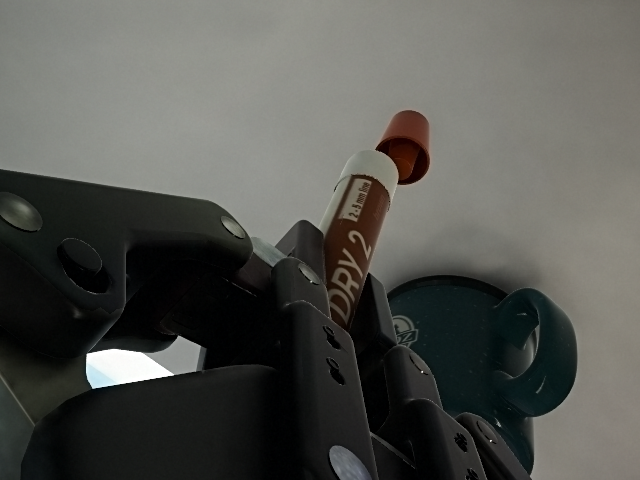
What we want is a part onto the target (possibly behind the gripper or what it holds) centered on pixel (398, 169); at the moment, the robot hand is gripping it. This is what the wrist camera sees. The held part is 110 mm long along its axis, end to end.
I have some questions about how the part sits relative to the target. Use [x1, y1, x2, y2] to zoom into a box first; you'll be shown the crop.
[290, 100, 430, 240]
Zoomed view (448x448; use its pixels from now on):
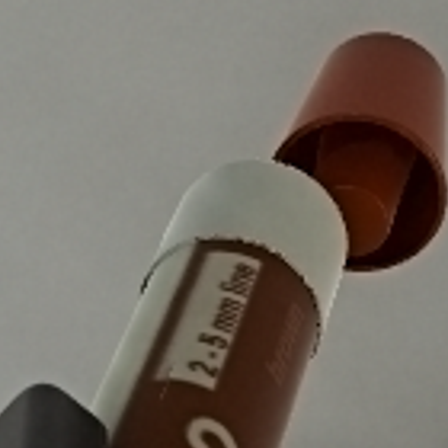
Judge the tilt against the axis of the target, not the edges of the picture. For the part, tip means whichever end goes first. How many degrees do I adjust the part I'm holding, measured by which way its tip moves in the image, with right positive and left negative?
-2°
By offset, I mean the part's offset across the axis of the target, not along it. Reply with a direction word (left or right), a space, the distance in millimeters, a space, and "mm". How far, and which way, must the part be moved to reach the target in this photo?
right 8 mm
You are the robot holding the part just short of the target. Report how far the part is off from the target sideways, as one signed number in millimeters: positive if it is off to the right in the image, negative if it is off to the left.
-8 mm
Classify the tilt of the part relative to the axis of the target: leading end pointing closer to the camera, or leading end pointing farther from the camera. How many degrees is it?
2 deg farther
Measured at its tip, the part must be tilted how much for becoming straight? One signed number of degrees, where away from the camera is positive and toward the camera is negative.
-2°
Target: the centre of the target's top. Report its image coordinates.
(348, 222)
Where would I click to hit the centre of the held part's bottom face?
(261, 234)
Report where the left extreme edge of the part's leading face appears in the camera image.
(177, 210)
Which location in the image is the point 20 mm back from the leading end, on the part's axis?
(223, 336)
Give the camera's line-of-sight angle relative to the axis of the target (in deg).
32
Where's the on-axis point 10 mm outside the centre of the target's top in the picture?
(335, 275)
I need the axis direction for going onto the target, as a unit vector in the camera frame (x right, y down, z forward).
[0.22, -0.60, 0.77]
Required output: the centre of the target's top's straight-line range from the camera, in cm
21.6 cm
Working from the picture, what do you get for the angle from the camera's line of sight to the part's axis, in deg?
30
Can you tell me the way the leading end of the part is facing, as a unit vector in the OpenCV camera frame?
[0.24, -0.56, 0.79]
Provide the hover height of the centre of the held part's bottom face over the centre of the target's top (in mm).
4
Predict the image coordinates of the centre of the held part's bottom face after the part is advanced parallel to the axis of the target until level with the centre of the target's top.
(267, 213)
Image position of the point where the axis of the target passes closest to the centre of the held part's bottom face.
(343, 244)
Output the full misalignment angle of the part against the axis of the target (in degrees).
3
